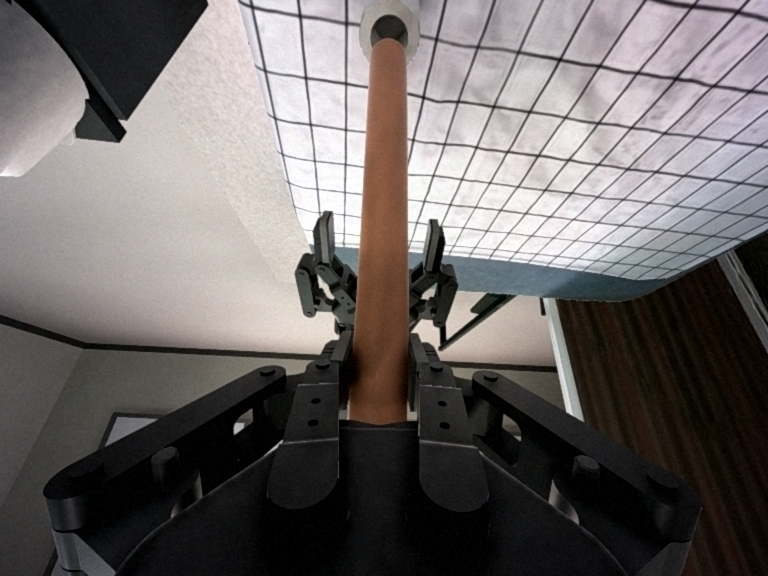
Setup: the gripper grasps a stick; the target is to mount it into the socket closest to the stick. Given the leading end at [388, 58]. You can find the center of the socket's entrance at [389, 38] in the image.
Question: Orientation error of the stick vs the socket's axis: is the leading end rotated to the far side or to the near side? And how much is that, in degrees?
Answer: Near side, 7.6°

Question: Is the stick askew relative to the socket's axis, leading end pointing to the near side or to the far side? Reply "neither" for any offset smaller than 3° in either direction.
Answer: Near side

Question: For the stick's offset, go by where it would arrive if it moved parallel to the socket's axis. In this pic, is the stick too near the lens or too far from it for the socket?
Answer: Too far

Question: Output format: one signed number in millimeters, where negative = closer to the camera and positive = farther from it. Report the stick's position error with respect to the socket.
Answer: 3.9

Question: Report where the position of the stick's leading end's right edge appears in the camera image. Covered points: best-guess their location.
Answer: [406, 59]

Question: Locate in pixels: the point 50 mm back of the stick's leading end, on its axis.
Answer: [386, 110]

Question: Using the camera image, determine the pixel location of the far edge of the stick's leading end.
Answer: [386, 76]

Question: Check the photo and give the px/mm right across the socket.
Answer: 1.4

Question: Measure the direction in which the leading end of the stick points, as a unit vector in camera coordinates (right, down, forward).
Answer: [0.03, -0.94, 0.33]

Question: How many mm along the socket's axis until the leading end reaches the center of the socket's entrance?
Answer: 17.1 mm

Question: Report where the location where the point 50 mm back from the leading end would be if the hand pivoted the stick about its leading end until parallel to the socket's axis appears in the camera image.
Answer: [385, 100]

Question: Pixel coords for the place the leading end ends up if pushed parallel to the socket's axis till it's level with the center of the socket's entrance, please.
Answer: [389, 45]
